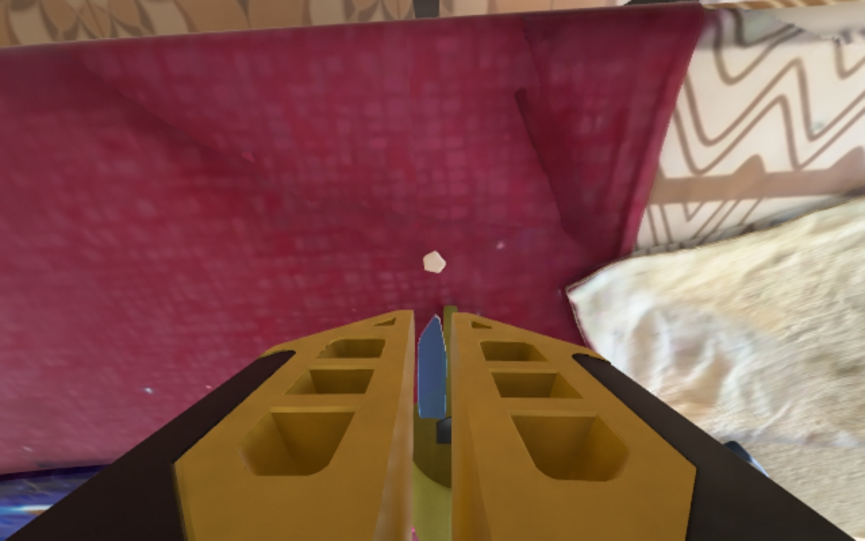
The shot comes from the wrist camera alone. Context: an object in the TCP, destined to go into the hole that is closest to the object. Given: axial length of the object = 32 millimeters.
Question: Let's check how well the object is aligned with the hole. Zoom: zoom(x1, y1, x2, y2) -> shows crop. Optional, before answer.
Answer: zoom(340, 300, 520, 480)
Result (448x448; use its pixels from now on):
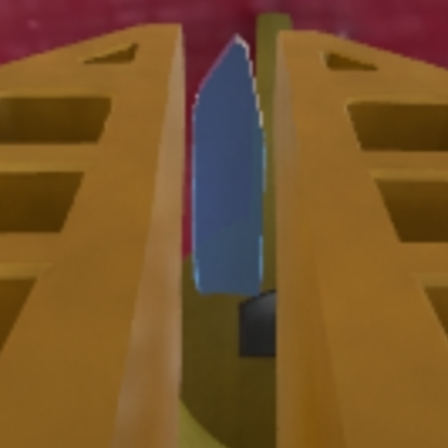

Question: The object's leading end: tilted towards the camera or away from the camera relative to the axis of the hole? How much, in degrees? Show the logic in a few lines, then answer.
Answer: If it were straight, the object would be seen about 36° from end-on
It's seen about 53° from end-on
Its back end leans 53 - 36 = 17° away from the camera, so its leading end points towards the camera
So: 17° towards

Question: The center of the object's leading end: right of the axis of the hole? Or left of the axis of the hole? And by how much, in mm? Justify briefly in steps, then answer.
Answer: Leading end at (228, 288), hole at (296, 321)
Gap along the axis ≈ 5.5 mm
Pushed straight in, it lands at (228, 317)
Its miss has a component of 67.7 px left
Scale that way ≈ 8.06 px/mm
Offset = 67.7 / 8.06 = 8.4 mm
So: 8.4 mm left

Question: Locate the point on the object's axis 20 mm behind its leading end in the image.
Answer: (229, 134)

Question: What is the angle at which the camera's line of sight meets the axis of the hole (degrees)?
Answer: 34

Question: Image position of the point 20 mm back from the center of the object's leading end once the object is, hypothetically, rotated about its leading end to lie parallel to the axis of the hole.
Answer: (228, 167)
